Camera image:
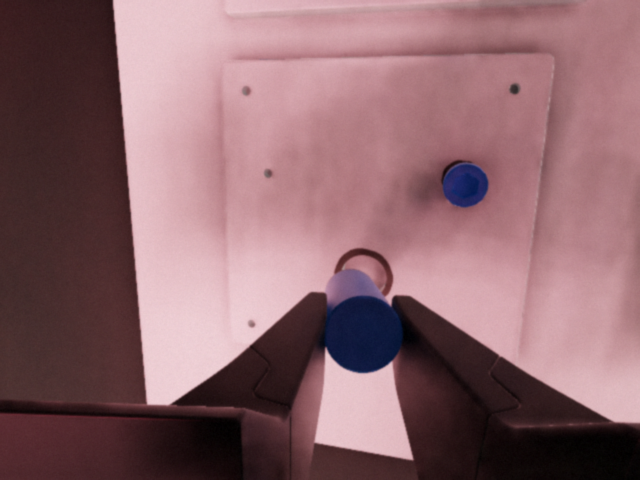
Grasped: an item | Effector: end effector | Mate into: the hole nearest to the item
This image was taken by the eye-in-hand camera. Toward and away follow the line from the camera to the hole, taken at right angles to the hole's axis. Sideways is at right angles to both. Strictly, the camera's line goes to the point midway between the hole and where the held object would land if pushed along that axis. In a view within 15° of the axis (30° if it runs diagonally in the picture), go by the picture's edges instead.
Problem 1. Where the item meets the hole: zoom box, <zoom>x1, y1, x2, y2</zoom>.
<zoom>200, 230, 440, 470</zoom>
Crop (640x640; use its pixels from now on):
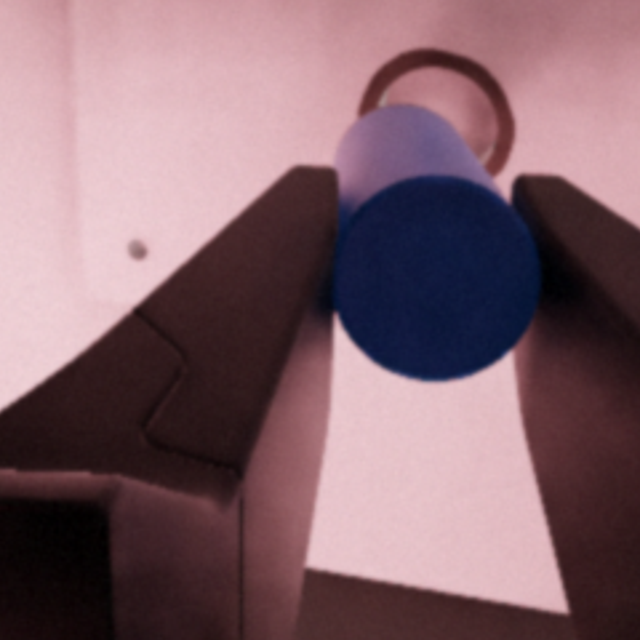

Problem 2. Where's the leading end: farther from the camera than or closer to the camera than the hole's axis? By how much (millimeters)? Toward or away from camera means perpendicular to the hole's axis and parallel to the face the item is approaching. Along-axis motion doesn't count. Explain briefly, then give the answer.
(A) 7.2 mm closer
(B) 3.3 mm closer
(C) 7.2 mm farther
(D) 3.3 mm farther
Leading end at (401, 171), hole at (435, 126)
Gap along the axis ≈ 28.2 mm
Pushed straight in, it lands at (438, 102)
Its miss has a component of 22.4 px closer to the camera
Scale that way ≈ 6.82 px/mm
Offset = 22.4 / 6.82 = 3.3 mm
Answer: B

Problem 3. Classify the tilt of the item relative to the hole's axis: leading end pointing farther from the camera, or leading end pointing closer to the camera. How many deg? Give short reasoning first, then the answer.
Leading end at (401, 171)
30 mm back along its center line: (418, 225)
If it were straight, that would be at (343, 279)
The difference has a component of 77.1 px closer to the camera
At about 9.82 px/mm, that's 77.1 / 9.82 = 7.9 mm
Its tail end leans asin(7.9 / 30) = 15° that way, so its leading end points farther from the camera
Answer: farther, 15°

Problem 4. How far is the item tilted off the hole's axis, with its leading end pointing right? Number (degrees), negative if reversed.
-7

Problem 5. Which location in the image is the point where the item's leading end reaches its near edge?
(431, 109)

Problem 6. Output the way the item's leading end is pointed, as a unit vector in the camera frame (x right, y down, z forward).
[0.02, -0.05, 1.00]

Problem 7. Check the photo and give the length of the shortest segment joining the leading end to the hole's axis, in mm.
3.5 mm
